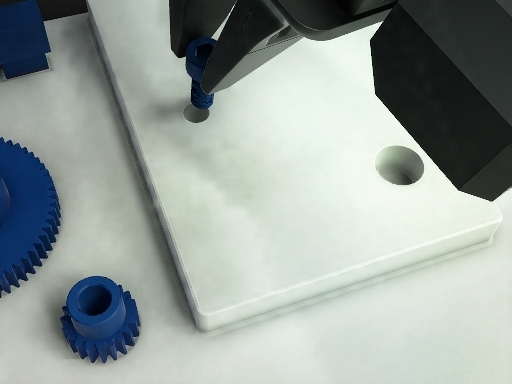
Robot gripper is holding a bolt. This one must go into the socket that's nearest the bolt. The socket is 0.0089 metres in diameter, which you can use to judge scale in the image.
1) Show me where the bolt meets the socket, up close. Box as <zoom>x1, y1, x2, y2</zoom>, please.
<zoom>110, 0, 260, 150</zoom>
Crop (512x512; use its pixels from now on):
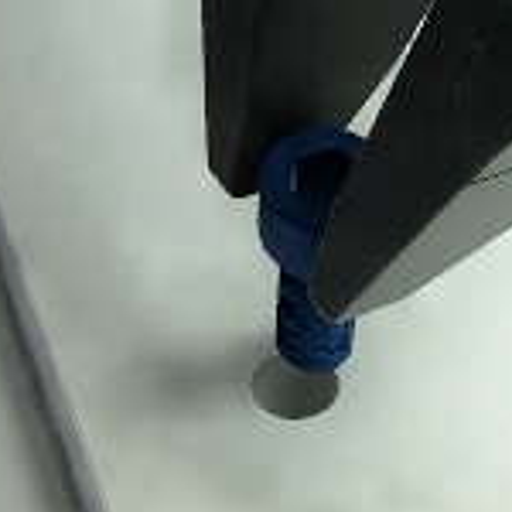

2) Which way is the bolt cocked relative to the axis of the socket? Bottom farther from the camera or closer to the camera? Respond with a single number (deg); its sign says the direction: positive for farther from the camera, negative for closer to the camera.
+10

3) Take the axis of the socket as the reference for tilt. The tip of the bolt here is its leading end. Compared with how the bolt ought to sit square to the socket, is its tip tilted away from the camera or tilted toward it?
Away from the camera

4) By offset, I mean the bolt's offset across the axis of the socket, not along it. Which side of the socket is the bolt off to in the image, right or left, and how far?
Right, 2.1 mm

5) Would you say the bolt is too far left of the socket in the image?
No

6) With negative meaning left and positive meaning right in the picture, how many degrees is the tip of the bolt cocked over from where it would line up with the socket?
-3°

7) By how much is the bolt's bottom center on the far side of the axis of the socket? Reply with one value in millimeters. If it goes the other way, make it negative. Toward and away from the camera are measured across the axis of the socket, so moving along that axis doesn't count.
+3.6

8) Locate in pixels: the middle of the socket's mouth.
[294, 384]

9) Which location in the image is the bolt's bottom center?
[313, 342]

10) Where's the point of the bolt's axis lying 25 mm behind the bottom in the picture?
[325, 201]

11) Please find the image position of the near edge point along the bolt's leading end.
[314, 376]

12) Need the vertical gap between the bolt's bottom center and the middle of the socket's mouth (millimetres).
2.5 mm

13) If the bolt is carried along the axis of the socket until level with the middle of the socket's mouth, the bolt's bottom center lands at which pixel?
[314, 357]
